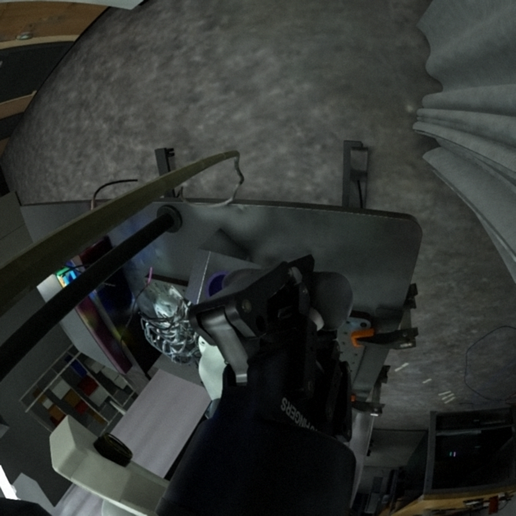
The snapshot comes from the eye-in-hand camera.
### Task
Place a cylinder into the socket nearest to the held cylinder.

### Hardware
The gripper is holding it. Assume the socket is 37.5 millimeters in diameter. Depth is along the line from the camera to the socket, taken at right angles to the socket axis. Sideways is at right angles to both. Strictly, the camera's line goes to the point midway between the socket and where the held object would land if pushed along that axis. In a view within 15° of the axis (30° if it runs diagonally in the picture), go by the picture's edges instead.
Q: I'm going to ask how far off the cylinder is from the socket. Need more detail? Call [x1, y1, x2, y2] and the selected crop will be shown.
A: [160, 230, 260, 330]
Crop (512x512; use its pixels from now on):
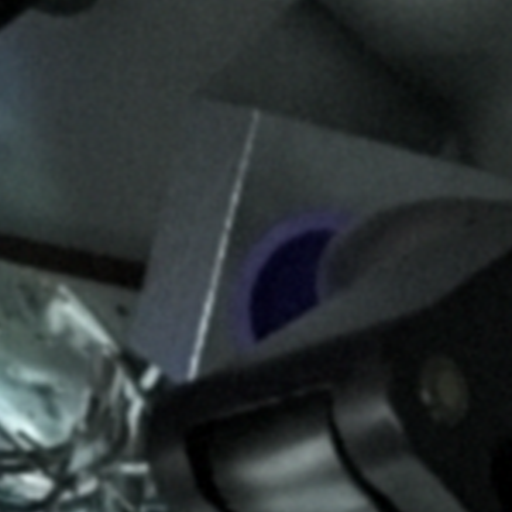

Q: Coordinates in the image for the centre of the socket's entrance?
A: (320, 304)

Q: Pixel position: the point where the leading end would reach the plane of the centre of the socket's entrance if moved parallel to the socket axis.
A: (302, 253)

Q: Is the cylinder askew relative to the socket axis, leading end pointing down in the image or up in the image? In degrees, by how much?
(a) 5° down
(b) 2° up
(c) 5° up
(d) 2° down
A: a

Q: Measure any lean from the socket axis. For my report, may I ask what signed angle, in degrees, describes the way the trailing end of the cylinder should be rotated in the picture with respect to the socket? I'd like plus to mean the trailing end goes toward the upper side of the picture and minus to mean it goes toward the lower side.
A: -5°

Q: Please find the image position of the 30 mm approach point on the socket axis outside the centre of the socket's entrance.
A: (377, 330)

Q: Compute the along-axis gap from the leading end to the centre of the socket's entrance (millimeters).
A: 33.3

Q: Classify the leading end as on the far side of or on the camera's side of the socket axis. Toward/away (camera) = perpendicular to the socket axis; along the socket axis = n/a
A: Camera's side

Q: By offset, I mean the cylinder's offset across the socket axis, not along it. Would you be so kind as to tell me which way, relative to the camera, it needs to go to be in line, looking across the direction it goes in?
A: Away from the camera

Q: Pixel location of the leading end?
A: (364, 278)
